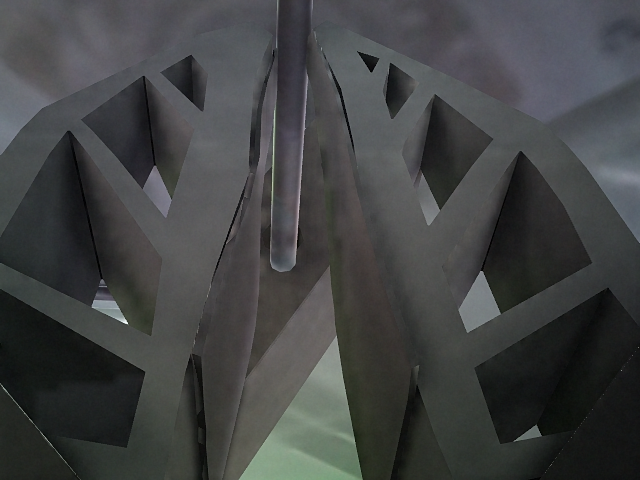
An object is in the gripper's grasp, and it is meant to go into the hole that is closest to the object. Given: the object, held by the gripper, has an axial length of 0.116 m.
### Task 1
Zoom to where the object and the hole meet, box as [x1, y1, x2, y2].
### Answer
[150, 120, 410, 380]
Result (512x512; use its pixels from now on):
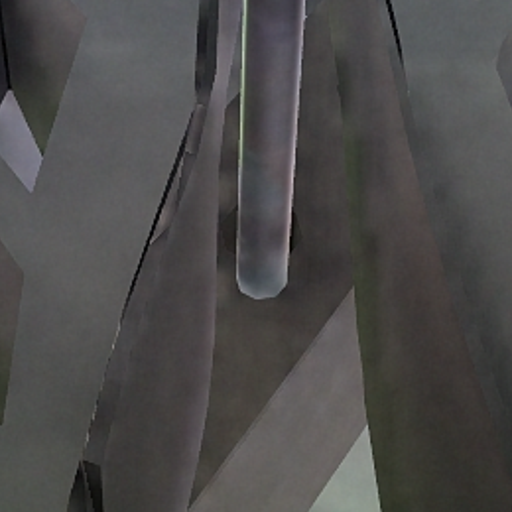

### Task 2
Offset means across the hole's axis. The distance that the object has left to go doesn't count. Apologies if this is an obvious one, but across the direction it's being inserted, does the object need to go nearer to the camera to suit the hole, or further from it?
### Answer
further

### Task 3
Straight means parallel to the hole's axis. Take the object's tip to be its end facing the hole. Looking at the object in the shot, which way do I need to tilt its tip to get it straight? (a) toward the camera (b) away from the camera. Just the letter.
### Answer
b

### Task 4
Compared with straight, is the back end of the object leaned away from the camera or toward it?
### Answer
Away from the camera
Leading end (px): (261, 280)
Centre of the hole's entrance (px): (261, 231)
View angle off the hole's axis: 37.0°
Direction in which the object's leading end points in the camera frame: [-0.07, 0.69, 0.72]
